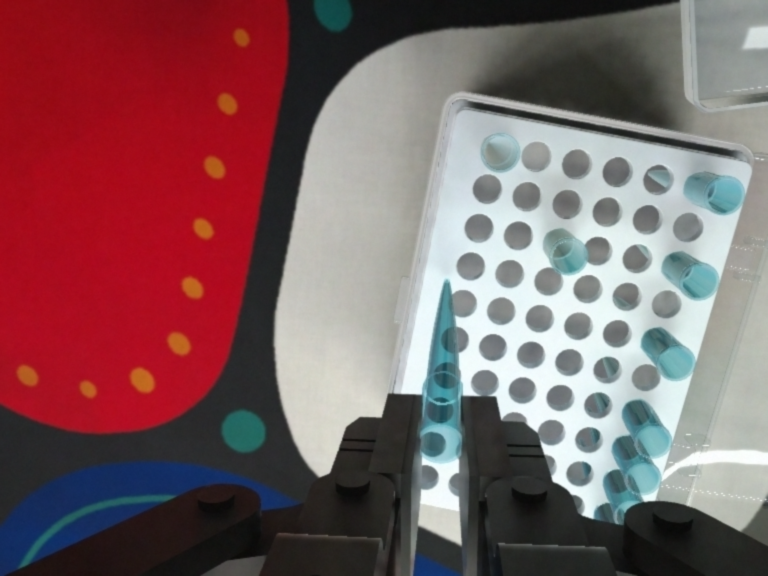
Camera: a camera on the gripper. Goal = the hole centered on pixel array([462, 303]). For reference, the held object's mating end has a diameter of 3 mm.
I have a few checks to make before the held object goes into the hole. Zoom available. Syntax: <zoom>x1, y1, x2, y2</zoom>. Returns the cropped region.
<zoom>390, 220, 510, 340</zoom>
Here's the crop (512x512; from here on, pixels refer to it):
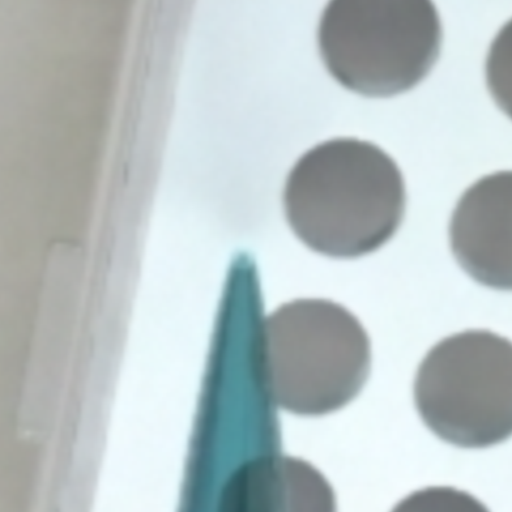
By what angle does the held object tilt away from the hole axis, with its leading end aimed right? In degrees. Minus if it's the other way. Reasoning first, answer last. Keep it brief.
Leading end at (243, 258)
20 mm back along its center line: (237, 408)
If it were straight, that would be at (243, 337)
The difference has a component of 5.4 px left
At about 17.63 px/mm, that's 5.4 / 17.63 = 0.3 mm
Its back end leans asin(0.3 / 20) = 1° that way, so its leading end points right
Answer: 1
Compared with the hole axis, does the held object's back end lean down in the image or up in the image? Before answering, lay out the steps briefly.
Leading end at (243, 258)
20 mm back along its center line: (237, 408)
If it were straight, that would be at (243, 337)
The difference has a component of 73.3 px down in the image
At about 16.99 px/mm, that's 73.3 / 16.99 = 4.3 mm
Its back end leans asin(4.3 / 20) = 12° that way, so its leading end points up in the image
Answer: down
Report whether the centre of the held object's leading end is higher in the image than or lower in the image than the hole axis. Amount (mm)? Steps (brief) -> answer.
Leading end at (243, 258), hole at (311, 356)
Gap along the axis ≈ 2.5 mm
Pushed straight in, it lands at (242, 249)
Its miss has a component of 105.9 px up in the image
Scale that way ≈ 15.34 px/mm
Offset = 105.9 / 15.34 = 6.9 mm
Answer: higher, 6.9 mm
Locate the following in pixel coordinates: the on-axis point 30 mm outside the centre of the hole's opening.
(323, 494)
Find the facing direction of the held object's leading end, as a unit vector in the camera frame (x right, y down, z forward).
[0.09, -0.44, 0.90]
